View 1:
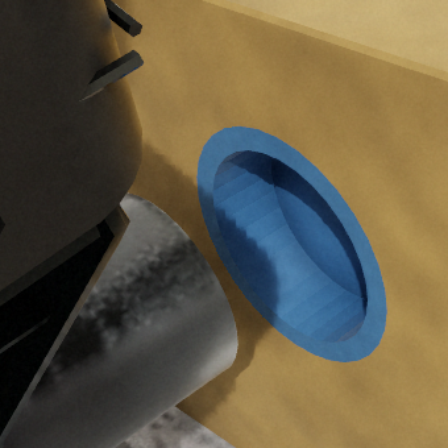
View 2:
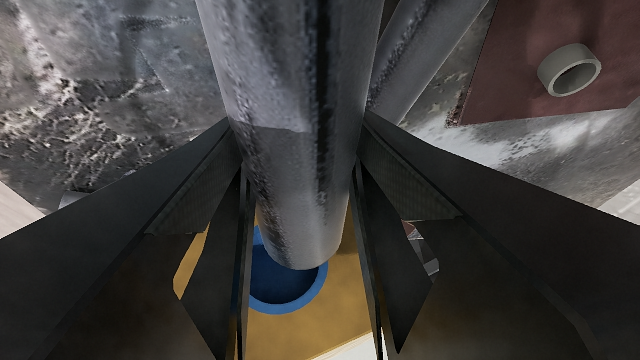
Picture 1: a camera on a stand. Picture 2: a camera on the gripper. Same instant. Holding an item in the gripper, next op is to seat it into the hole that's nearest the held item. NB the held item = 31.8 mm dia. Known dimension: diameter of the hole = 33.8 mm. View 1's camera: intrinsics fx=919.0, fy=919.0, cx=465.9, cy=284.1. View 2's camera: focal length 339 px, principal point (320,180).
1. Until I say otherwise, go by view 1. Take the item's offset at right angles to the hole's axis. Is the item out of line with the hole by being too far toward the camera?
No
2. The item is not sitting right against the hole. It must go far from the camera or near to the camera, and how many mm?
Near to the camera, by 11.6 mm.
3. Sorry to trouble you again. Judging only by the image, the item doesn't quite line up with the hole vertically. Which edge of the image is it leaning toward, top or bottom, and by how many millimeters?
Top, 5.3 mm
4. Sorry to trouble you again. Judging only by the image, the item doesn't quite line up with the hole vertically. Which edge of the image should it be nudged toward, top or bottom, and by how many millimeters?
Bottom, 5.3 mm
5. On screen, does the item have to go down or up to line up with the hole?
Down
